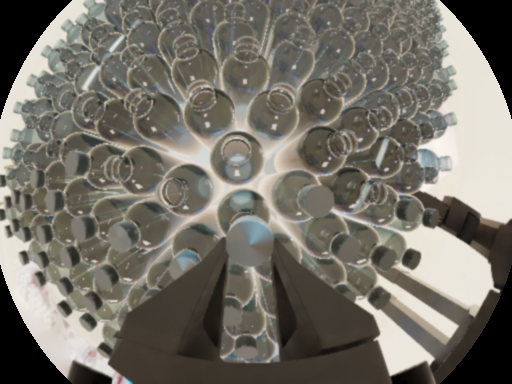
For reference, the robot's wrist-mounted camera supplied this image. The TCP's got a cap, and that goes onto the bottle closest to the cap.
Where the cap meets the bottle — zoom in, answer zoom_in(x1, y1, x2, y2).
zoom_in(200, 180, 300, 280)
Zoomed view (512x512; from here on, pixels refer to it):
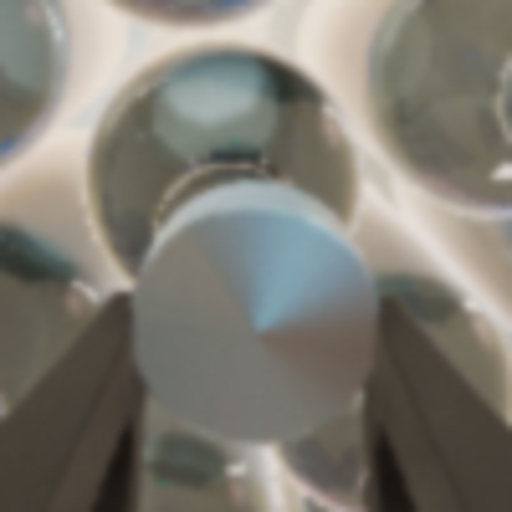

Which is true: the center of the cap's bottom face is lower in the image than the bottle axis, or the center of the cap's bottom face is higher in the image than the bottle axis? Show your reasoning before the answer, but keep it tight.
Leading end at (254, 289), bottle at (231, 250)
Gap along the axis ≈ 32.1 mm
Pushed straight on, it lands at (243, 230)
Its miss has a component of 20.3 px toward the top of the picture
Scale that way ≈ 6.04 px/mm
Offset = 20.3 / 6.04 = 3.4 mm
Final answer: Higher

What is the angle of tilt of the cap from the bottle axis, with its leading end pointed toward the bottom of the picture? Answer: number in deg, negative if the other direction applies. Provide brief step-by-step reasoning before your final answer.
Leading end at (254, 289)
10 mm back along its center line: (254, 313)
If it were straight, that would be at (259, 315)
The difference has a component of 1.4 px toward the top of the picture
At about 8.09 px/mm, that's 1.4 / 8.09 = 0.2 mm
Its back end leans asin(0.2 / 10) = 1° that way, so its leading end points toward the bottom of the picture
Final answer: 1

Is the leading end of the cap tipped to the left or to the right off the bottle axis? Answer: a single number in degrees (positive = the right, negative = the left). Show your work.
Leading end at (254, 289)
10 mm back along its center line: (254, 313)
If it were straight, that would be at (259, 315)
The difference has a component of 4.8 px to the left
At about 8.64 px/mm, that's 4.8 / 8.64 = 0.6 mm
Its back end leans asin(0.6 / 10) = 3° that way, so its leading end points to the right
Final answer: 3

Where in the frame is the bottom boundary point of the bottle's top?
(232, 323)

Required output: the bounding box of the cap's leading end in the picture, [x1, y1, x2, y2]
[144, 181, 364, 391]

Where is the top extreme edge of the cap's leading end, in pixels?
(254, 181)

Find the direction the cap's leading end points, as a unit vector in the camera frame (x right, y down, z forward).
[-0.03, -0.04, 1.00]

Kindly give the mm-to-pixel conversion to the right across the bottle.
6.3

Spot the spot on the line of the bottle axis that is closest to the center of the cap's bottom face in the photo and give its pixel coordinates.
(238, 315)
